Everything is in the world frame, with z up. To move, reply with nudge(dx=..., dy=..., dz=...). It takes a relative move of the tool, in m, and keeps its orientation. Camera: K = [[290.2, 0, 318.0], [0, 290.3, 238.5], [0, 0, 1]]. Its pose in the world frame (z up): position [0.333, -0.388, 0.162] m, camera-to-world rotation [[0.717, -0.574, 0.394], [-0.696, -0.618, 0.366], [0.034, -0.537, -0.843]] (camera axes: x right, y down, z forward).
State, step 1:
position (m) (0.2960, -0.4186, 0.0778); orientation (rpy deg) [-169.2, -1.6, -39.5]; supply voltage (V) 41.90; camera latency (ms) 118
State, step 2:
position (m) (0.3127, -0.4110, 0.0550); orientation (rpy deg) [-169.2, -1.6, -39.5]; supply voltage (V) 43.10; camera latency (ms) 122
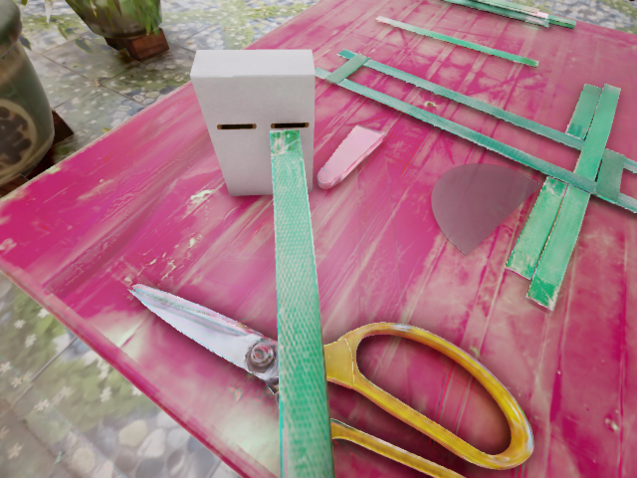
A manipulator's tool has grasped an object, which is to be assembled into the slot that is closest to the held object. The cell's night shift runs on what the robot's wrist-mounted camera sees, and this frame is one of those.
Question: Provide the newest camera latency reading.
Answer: 122 ms

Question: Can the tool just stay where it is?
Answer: nudge(dx=0.0000, dy=0.0000, dz=0.0000)

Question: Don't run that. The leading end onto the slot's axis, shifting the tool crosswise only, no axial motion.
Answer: nudge(dx=0.0023, dy=-0.0018, dz=-0.0060)

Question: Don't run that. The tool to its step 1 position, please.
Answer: nudge(dx=-0.0167, dy=-0.0076, dz=0.0228)
